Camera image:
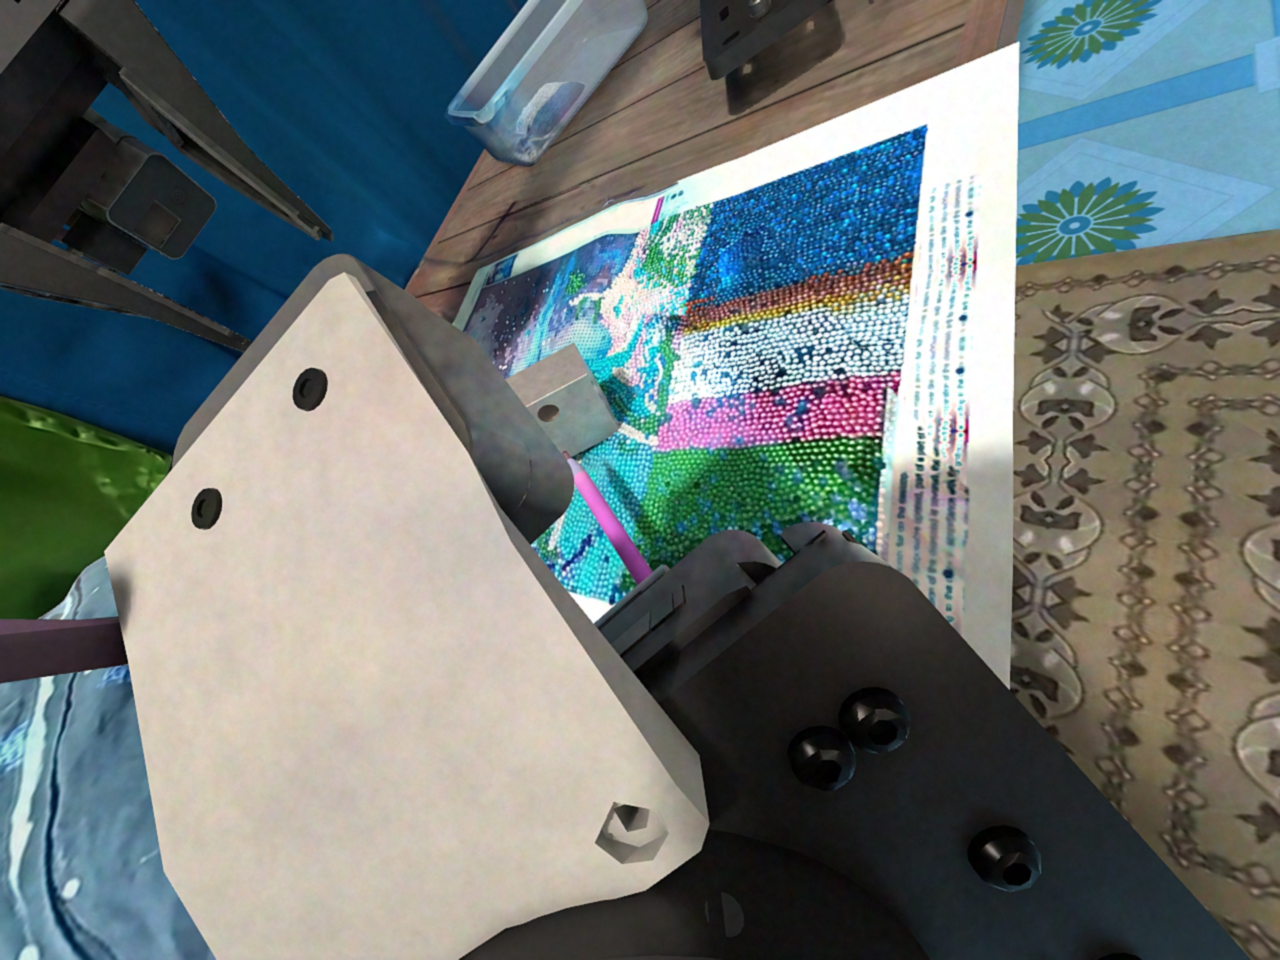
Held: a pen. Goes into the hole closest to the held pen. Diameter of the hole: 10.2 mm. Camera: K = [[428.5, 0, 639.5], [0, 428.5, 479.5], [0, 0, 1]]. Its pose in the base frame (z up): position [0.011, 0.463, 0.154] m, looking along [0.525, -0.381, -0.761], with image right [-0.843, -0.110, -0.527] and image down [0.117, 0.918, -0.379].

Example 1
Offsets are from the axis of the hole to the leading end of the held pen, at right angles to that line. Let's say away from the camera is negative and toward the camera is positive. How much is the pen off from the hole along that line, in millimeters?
-8.1 mm

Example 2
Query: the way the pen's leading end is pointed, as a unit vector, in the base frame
[0.63, -0.77, 0.10]

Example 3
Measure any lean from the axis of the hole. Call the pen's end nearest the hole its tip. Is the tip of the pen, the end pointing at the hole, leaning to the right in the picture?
No

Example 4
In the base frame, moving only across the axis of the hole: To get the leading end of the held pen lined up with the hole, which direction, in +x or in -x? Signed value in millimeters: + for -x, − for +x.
2.3

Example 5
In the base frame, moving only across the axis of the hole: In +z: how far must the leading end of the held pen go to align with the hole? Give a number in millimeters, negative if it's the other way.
7.8

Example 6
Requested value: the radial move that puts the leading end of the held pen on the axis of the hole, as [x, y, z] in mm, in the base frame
[-2.3, -1.4, 7.8]

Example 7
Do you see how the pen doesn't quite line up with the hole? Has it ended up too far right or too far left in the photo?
It's ended up too far right.

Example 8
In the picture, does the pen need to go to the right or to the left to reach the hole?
It needs to go to the left.

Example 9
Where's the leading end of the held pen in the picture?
(564, 452)

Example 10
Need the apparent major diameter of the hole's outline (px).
23 px

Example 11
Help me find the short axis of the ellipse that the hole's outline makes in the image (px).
17 px

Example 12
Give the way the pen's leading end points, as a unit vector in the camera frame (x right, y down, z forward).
[-0.50, -0.67, 0.55]

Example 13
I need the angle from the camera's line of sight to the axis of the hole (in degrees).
41.4°

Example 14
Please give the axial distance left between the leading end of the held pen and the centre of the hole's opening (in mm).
18.7 mm

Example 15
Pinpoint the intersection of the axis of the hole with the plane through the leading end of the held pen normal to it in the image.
(557, 441)

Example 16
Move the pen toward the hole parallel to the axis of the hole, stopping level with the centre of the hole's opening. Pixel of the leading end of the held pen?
(555, 424)
